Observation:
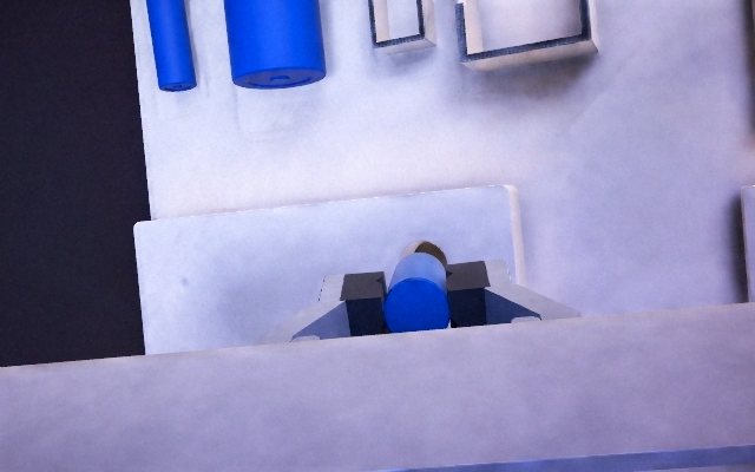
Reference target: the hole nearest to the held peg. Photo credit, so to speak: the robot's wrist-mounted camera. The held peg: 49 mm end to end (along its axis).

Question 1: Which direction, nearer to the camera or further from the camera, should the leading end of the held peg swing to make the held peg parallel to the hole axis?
Nearer
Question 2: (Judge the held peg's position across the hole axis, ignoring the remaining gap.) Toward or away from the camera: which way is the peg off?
Toward the camera
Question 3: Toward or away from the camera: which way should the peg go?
Away from the camera
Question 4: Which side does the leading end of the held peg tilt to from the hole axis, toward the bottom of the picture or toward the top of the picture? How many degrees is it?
Up, 7.8°
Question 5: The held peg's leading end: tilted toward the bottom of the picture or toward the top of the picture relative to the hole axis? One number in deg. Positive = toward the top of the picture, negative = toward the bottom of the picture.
7.8
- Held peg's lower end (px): (419, 278)
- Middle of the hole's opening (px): (422, 267)
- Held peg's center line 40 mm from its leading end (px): (417, 304)
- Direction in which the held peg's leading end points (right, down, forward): [0.07, -0.10, 0.99]
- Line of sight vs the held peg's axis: 8.9°
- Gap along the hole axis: 25 mm
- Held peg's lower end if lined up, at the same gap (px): (395, 274)
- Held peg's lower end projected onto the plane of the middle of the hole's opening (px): (445, 270)
